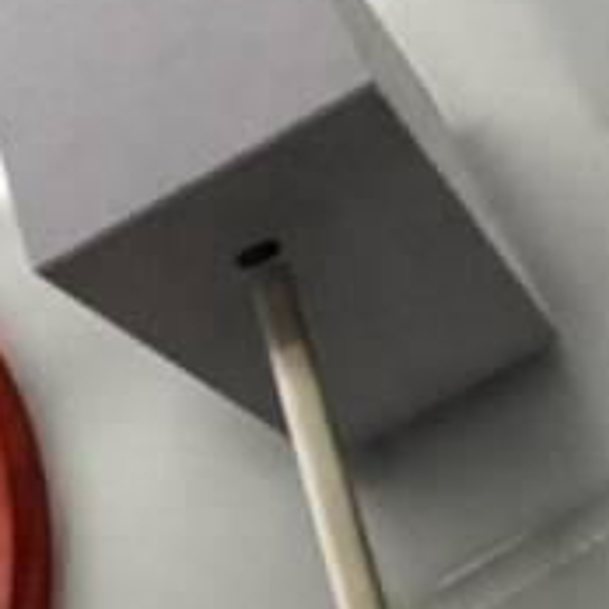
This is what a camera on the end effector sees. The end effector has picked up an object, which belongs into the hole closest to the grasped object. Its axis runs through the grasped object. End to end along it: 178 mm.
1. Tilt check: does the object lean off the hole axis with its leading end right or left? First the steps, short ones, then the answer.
Leading end at [269, 273]
20 mm back along its center line: [324, 470]
If it were straight, that would be at [347, 461]
The difference has a component of 24.5 px left
At about 10.73 px/mm, that's 24.5 / 10.73 = 2.3 mm
Its tail end leans asin(2.3 / 20) = 7° that way, so its leading end points right
Answer: Right

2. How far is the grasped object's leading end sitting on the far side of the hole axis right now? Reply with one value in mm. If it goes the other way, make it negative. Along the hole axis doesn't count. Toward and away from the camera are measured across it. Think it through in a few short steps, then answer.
Leading end at [269, 273], hole at [258, 254]
Gap along the axis ≈ 3.5 mm
Pushed straight in, it lands at [257, 242]
Its miss has a component of 11.2 px toward the camera
Scale that way ≈ 4.2 px/mm
Offset = 11.2 / 4.2 = 2.7 mm
Answer: -2.7
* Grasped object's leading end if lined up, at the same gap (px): [270, 284]
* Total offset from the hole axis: 2.7 mm
